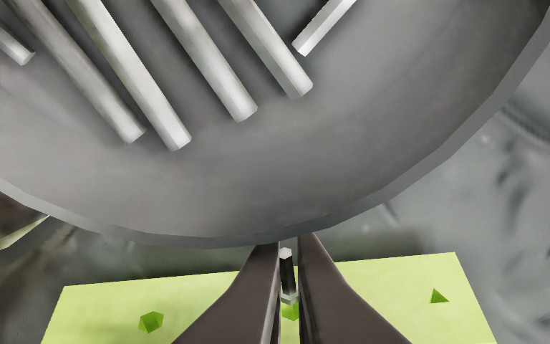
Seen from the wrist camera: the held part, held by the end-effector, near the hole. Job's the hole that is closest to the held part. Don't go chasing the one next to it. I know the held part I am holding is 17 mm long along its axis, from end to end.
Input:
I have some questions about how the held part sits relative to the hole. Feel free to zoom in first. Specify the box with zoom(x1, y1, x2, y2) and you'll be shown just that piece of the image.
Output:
zoom(210, 204, 350, 344)
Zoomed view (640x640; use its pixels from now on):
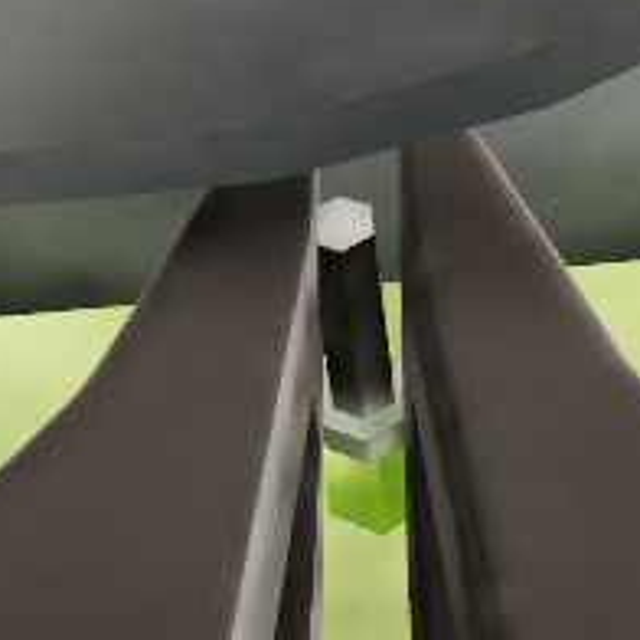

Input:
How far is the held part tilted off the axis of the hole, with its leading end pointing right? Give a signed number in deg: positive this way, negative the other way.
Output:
1

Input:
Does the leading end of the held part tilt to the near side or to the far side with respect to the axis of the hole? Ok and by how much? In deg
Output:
1° to the near side

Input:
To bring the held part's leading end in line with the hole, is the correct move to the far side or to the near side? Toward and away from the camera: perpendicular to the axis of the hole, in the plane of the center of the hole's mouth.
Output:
far side

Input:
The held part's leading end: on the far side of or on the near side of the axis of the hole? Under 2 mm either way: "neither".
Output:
near side

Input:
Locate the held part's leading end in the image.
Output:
(367, 425)

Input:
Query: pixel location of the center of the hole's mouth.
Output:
(378, 484)

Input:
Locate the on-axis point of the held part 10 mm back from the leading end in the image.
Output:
(351, 307)

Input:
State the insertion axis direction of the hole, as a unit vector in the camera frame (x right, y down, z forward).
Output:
[0.09, 0.79, 0.61]

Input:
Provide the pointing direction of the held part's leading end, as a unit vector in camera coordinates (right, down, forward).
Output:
[0.11, 0.79, 0.60]

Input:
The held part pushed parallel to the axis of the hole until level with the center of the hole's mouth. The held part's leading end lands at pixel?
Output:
(379, 528)

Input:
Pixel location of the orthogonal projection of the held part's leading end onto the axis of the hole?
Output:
(367, 381)

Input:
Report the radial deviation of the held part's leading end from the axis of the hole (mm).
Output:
3.1
